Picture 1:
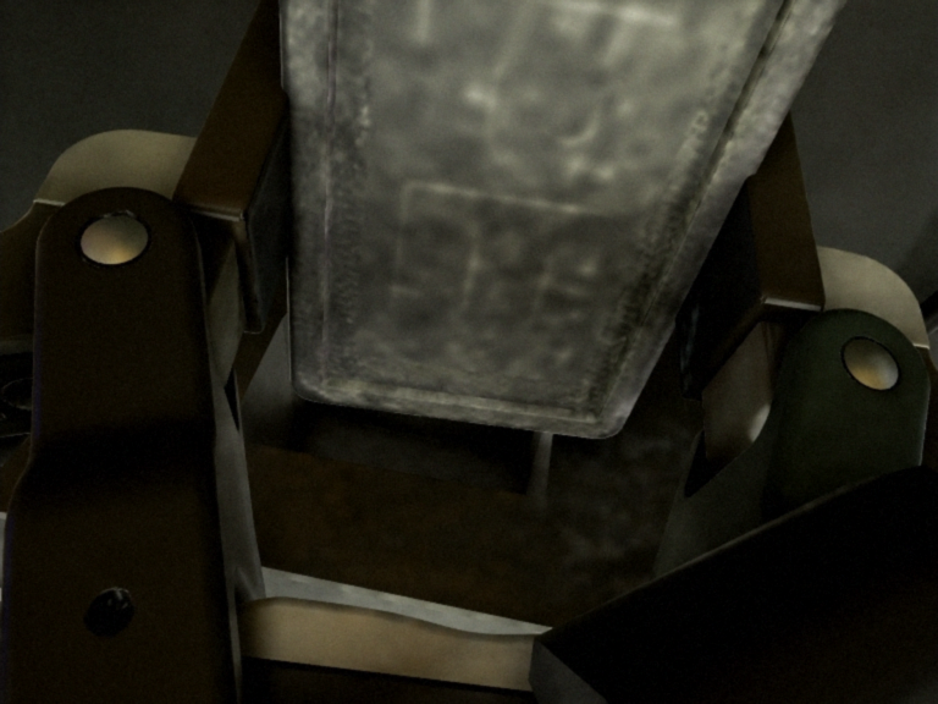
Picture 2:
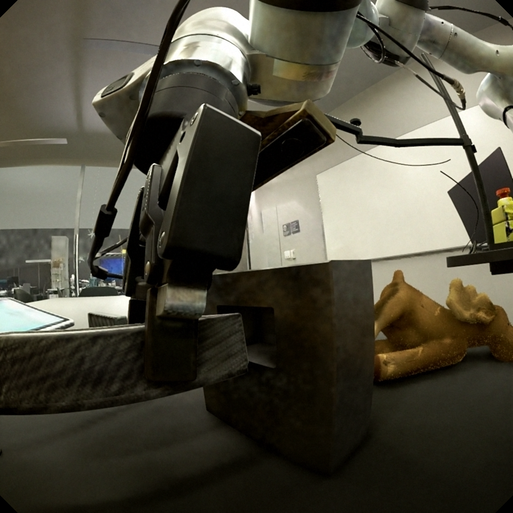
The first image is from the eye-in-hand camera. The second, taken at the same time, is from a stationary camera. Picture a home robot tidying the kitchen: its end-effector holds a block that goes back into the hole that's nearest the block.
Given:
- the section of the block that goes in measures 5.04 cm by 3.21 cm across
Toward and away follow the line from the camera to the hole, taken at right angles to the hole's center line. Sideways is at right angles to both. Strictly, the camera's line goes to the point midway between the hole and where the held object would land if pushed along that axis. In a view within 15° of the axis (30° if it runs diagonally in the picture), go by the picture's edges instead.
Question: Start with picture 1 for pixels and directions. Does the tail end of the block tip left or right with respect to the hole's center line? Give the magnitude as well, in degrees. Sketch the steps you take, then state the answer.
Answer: Leading end at [462, 350]
50 mm back along its center line: [526, 63]
If it were straight, that would be at [503, 60]
The difference has a component of 23.2 px right
At about 8.6 px/mm, that's 23.2 / 8.6 = 2.7 mm
Its tail end leans asin(2.7 / 50) = 3° that way, so its leading end points left
Answer: 3° right
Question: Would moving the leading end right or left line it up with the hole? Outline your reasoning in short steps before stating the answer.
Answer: Leading end at [462, 350], hole at [406, 390]
Gap along the axis ≈ 8.9 mm
Pushed straight in, it lands at [457, 385]
Its miss has a component of 50.0 px right
Scale that way ≈ 5.79 px/mm
Offset = 50.0 / 5.79 = 8.6 mm
Answer: Left
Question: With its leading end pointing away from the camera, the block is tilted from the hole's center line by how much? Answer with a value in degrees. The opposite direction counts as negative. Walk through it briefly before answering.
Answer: Leading end at [462, 350]
50 mm back along its center line: [526, 63]
If it were straight, that would be at [503, 60]
The difference has a component of 0.1 px toward the camera
At about 4.04 px/mm, that's 0.1 / 4.04 = 0.0 mm
Its tail end leans asin(0.0 / 50) = 0° that way
Answer: 0
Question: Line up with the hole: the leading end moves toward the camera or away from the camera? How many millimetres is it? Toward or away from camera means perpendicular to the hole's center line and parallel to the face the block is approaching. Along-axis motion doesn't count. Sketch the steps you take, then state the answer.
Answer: Picture 1: leading end at [462, 350], hole at [406, 390]
Picture 2: leading end at [223, 339], hole at [243, 333]
Let g be the gap along the axis, d the offset away from picture 1's camera, and s the offset to the right in picture 1
s ≈ 8.6 mm
In picture 1 it looks 7.1 mm out along the axis: 0.63 g + 0.77 d - 0.04 s = 7.1
In picture 2 it looks 0.9 mm across the axis (down is positive): 0.99 d - 0.16 s = 0.9
Solving: g = 9.0 mm, d = 2.3 mm
Answer: 2.3 mm toward
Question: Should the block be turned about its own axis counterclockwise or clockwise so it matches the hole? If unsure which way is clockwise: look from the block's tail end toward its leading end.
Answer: Clockwise
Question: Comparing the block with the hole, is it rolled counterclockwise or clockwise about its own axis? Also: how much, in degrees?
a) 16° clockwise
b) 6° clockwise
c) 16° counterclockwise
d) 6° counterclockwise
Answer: d
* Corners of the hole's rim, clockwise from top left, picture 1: [292, 297], [562, 349], [545, 502], [223, 437]
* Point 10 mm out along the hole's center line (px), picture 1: [409, 351]
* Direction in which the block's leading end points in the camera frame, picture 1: [-0.16, 0.66, 0.73]
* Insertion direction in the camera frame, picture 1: [-0.10, 0.67, 0.73]
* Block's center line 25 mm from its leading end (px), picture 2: [184, 348]
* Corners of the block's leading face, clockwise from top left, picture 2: [201, 314], [243, 312], [252, 371], [208, 359]
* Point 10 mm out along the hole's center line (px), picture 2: [229, 336]
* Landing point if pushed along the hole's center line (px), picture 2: [235, 336]
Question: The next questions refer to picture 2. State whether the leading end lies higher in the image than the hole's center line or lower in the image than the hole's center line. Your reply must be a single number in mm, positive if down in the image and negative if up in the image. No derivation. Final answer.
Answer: 0.9
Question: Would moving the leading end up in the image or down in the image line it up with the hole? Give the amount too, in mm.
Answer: 0.9 mm up
